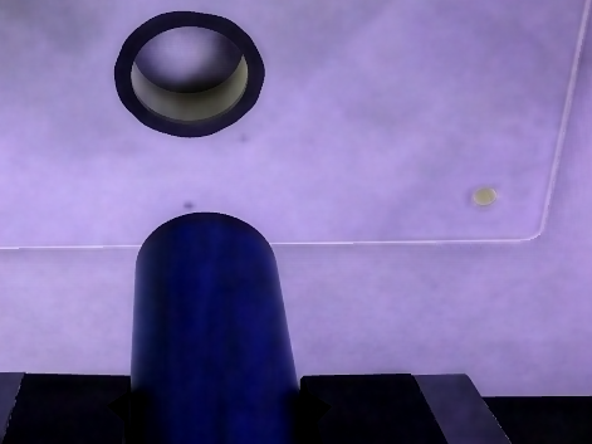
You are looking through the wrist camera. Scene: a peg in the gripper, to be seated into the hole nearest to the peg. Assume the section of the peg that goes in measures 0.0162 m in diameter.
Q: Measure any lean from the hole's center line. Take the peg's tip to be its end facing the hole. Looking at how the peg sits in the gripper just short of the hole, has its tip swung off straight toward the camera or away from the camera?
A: Its tip has swung 7° away from the camera.
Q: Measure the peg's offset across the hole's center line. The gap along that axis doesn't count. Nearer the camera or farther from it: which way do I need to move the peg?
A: Nearer the camera.
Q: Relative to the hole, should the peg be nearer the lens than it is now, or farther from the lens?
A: Nearer
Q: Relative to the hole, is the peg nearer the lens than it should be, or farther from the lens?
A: Farther
